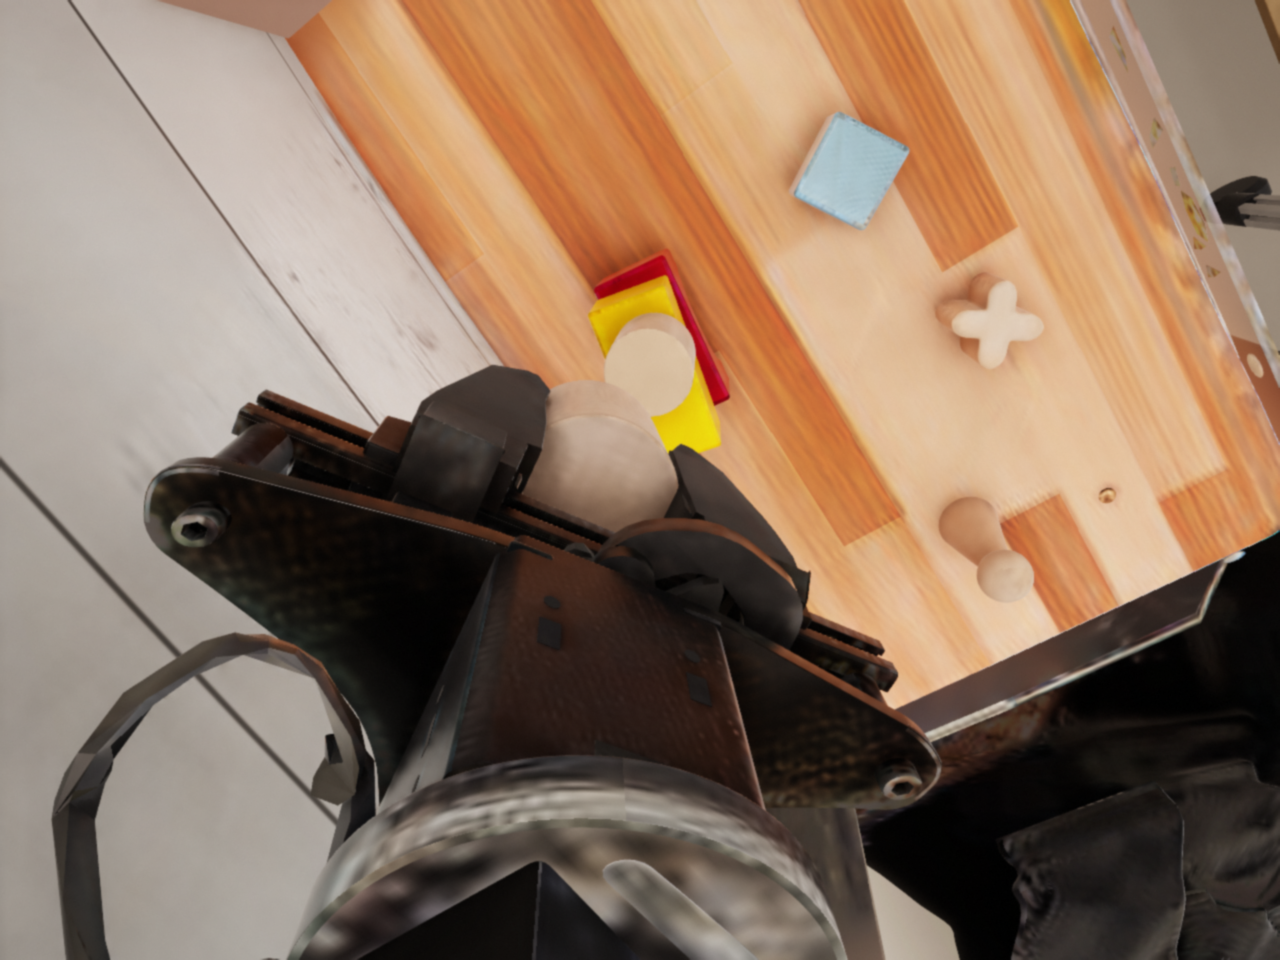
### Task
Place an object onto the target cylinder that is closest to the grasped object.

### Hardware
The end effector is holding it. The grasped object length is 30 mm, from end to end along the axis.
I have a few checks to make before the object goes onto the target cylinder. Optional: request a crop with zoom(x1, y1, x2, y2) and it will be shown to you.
zoom(310, 150, 760, 600)
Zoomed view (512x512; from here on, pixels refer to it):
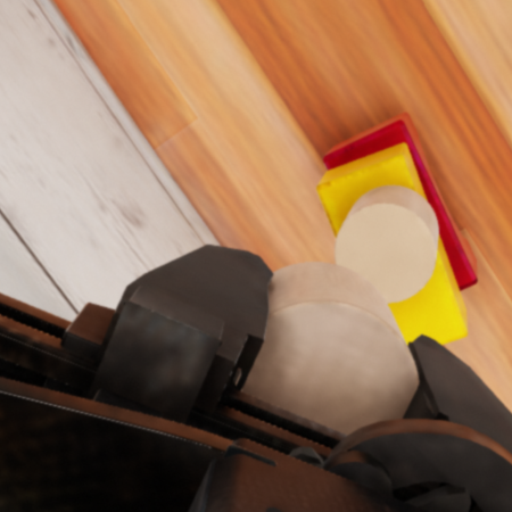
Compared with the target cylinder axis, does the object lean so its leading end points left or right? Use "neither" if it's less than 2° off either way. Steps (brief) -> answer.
Leading end at (314, 342)
30 mm back along its center line: (321, 398)
If it were straight, that would be at (285, 408)
The difference has a component of 36.5 px right
At about 6.8 px/mm, that's 36.5 / 6.8 = 5.4 mm
Its rear end leans asin(5.4 / 30) = 10° that way, so its leading end points left
So: Left
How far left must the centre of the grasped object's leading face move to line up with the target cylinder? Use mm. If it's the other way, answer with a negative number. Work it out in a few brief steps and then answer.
Leading end at (314, 342), target cylinder at (384, 254)
Gap along the axis ≈ 99.4 mm
Pushed straight on, it lands at (366, 225)
Its miss has a component of 18.5 px left
Scale that way ≈ 3.64 px/mm
Offset = 18.5 / 3.64 = 5.1 mm
So: -5.1
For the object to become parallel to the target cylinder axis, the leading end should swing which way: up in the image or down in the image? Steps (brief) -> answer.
Leading end at (314, 342)
30 mm back along its center line: (321, 398)
If it were straight, that would be at (285, 408)
The difference has a component of 10.2 px up in the image
At about 6.34 px/mm, that's 10.2 / 6.34 = 1.6 mm
Its rear end leans asin(1.6 / 30) = 3° that way, so its leading end points down in the image
So: Up
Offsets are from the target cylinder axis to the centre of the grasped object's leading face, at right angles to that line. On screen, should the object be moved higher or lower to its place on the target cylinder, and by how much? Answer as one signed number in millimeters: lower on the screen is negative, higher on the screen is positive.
-8.1 mm
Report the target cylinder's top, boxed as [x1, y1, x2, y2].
[333, 203, 436, 303]
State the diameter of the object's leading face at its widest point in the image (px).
166 px
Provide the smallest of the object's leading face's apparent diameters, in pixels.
159 px
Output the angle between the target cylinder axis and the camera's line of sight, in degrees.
14°
